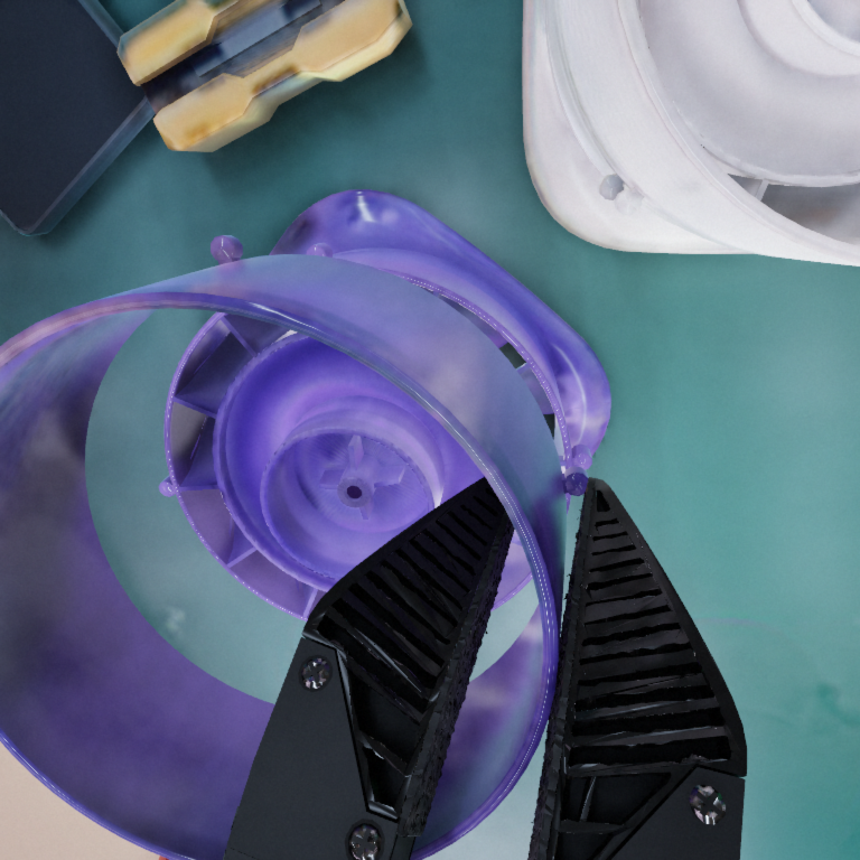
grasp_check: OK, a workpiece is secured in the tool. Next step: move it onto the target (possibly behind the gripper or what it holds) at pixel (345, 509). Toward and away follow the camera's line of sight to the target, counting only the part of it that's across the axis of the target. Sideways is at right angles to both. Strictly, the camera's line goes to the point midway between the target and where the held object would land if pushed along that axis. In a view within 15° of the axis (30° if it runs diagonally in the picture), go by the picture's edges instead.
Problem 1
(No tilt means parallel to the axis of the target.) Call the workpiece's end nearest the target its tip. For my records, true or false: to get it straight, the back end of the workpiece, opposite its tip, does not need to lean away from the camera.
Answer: False
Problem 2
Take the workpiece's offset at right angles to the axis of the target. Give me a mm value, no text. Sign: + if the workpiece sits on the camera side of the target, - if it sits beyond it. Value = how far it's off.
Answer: 3.5
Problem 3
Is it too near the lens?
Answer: Yes
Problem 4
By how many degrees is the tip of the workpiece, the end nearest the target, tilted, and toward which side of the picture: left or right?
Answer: 4° to the right
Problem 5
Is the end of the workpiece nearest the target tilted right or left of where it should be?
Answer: right
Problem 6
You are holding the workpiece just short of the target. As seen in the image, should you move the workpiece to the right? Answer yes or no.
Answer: Yes
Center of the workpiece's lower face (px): [309, 515]
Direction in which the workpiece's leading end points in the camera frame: [0.14, -0.29, 0.95]
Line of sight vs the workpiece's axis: 32°
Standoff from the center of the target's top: 14.7 mm
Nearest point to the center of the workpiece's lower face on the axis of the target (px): [331, 539]
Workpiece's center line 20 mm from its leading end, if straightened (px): [282, 563]
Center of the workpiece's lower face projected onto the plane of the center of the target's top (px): [326, 487]
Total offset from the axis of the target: 8.4 mm
